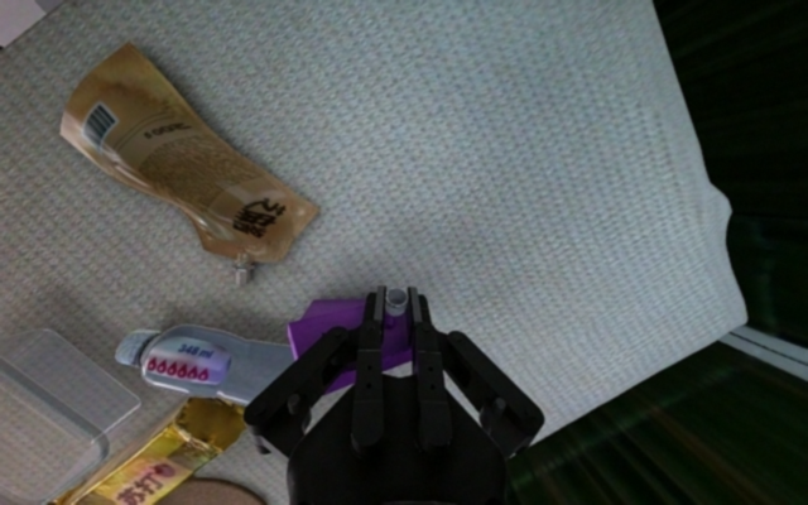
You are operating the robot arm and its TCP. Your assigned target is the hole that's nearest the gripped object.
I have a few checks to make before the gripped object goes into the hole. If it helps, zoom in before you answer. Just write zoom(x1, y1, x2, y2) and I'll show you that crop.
zoom(340, 250, 470, 380)
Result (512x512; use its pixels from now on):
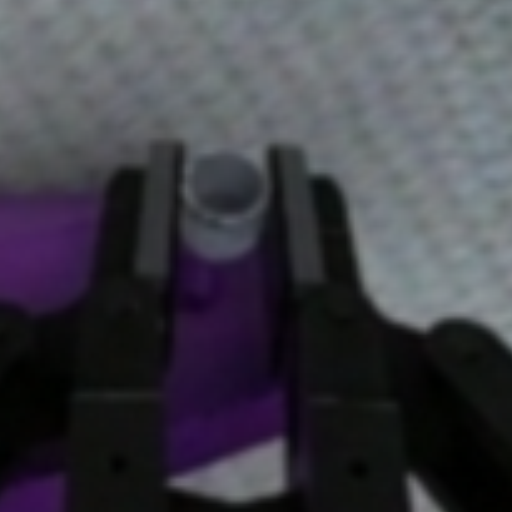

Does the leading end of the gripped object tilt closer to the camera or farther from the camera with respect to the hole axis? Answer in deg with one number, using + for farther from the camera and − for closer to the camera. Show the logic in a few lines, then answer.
If it were straight, the gripped object would be seen about 53° from end-on
It's seen about 30° from end-on
Its tail end leans 53 - 30 = 23° closer to the camera, so its leading end points farther from the camera
So: 23

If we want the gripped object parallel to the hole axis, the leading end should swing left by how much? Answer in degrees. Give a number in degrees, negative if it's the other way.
1

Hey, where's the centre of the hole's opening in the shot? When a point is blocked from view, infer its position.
x=185, y=282

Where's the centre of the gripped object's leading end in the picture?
x=220, y=226

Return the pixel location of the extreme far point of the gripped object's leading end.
x=224, y=192

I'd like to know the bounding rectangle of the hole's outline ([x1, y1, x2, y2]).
[143, 255, 226, 312]

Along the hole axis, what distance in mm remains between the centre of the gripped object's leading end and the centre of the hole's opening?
16.7 mm

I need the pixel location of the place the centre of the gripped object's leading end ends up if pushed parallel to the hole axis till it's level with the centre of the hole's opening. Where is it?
x=208, y=294

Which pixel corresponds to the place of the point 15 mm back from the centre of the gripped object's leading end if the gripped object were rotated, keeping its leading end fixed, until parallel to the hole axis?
x=231, y=161
